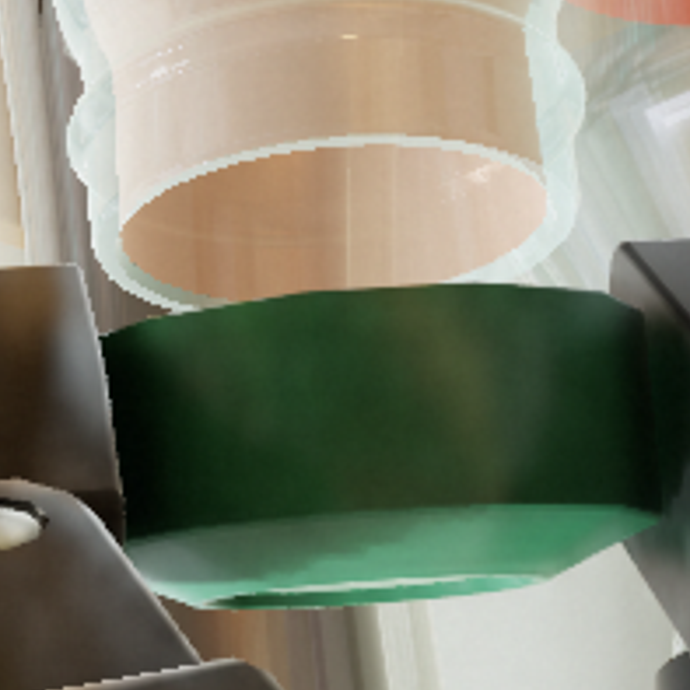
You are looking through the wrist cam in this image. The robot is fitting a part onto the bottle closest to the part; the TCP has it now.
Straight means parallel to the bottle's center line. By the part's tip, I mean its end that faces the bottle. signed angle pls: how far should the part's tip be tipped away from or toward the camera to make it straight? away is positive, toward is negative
+10°
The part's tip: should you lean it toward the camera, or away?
away
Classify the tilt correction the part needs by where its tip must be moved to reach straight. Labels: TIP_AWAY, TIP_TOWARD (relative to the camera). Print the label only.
TIP_AWAY
